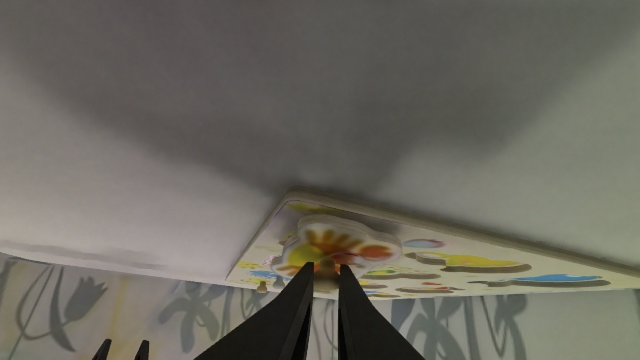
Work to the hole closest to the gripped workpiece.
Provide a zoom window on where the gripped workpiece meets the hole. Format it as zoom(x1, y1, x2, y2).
zoom(140, 50, 440, 350)
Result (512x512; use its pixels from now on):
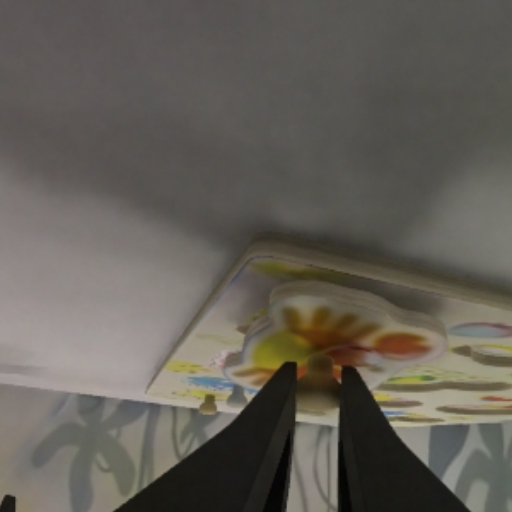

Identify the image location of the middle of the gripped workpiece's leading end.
(326, 348)

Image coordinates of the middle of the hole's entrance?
(328, 327)

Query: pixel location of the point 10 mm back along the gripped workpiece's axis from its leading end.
(323, 387)

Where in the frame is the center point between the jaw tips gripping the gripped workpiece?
(318, 385)

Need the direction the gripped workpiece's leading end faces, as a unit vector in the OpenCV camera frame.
[0.09, -0.76, 0.64]

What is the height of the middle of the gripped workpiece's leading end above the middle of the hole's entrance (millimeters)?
9.1

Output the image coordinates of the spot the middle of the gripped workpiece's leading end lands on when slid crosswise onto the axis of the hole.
(326, 359)

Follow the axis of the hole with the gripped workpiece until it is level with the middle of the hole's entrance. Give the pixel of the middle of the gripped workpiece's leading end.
(329, 314)

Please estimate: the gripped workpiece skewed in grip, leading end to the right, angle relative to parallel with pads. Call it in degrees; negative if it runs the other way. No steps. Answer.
1

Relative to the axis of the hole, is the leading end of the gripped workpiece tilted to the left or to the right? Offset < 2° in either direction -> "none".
none

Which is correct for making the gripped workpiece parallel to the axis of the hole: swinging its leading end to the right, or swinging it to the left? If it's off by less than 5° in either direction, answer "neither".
neither

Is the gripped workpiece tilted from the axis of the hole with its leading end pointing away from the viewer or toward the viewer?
away

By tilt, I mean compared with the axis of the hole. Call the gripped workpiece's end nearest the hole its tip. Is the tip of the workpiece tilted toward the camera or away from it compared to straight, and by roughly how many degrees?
Away from the camera, 13°

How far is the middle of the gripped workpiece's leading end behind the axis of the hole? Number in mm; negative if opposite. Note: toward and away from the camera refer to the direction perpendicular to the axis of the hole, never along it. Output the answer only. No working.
-13.6

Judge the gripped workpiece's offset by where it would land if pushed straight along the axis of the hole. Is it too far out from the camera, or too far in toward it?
Too far in toward the camera, 13.6 mm.

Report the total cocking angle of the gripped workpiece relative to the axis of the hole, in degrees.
13
